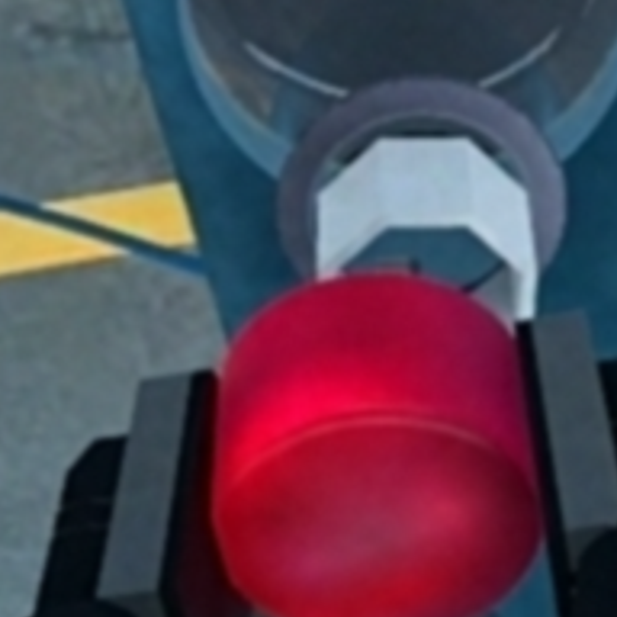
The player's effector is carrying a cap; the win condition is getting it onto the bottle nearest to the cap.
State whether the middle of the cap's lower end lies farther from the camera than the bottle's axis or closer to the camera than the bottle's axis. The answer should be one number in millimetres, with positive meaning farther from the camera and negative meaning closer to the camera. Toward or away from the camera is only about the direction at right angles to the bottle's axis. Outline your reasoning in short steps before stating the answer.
Leading end at [374, 399], bottle at [425, 308]
Gap along the axis ≈ 23.1 mm
Pushed straight on, it lands at [373, 270]
Its miss has a component of 39.9 px closer to the camera
Scale that way ≈ 8.1 px/mm
Offset = 39.9 / 8.1 = 4.9 mm
Final answer: -4.9
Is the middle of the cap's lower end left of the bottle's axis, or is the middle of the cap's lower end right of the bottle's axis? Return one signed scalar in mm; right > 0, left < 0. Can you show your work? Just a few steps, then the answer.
Leading end at [374, 399], bottle at [425, 308]
Gap along the axis ≈ 23.1 mm
Pushed straight on, it lands at [373, 270]
Its miss has a component of 51.4 px left
Scale that way ≈ 9.56 px/mm
Offset = 51.4 / 9.56 = 5.4 mm
Final answer: -5.4
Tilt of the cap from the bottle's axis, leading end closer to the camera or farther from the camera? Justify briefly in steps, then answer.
If it were straight, the cap would be seen about 36° from end-on
It's seen about 40° from end-on
Its tail end leans 40 - 36 = 4° farther from the camera, so its leading end points closer to the camera
Final answer: closer
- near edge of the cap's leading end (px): [369, 272]
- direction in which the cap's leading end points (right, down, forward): [-0.01, -0.68, 0.73]
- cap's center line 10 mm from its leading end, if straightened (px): [375, 463]
